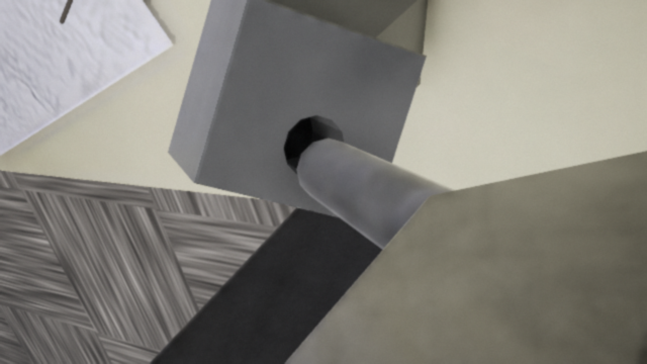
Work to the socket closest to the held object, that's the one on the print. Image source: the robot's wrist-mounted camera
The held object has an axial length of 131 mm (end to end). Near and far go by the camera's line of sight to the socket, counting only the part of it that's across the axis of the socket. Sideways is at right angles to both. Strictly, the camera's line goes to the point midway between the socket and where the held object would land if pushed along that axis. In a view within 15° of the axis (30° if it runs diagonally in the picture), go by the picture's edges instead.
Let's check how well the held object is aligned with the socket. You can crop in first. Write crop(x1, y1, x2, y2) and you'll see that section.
crop(130, 30, 400, 300)
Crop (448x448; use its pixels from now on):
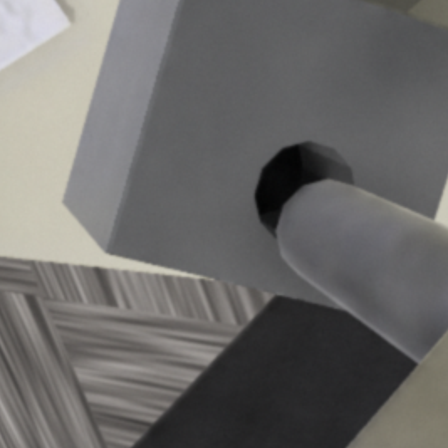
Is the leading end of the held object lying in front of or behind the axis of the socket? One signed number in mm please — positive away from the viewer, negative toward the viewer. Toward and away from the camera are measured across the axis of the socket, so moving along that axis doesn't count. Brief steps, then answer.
Leading end at [322, 228], socket at [305, 194]
Gap along the axis ≈ 21.8 mm
Pushed straight in, it lands at [261, 192]
Its miss has a component of 39.9 px toward the viewer
Scale that way ≈ 7.49 px/mm
Offset = 39.9 / 7.49 = 5.3 mm
Answer: -5.3
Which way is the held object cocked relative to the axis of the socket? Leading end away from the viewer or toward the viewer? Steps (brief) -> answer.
Leading end at [322, 228]
30 mm back along its center line: [421, 285]
If it were straight, that would be at [441, 298]
The difference has a component of 24.0 px toward the viewer
At about 10.17 px/mm, that's 24.0 / 10.17 = 2.4 mm
Its tail end leans asin(2.4 / 30) = 5° that way, so its leading end points away from the viewer
Answer: away
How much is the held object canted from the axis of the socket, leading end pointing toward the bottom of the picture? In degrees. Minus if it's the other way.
0
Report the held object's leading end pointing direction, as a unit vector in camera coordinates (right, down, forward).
[-0.28, -0.18, 0.94]
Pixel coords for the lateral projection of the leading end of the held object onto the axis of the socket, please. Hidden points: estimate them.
[372, 230]
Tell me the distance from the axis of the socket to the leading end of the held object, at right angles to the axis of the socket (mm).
5.9
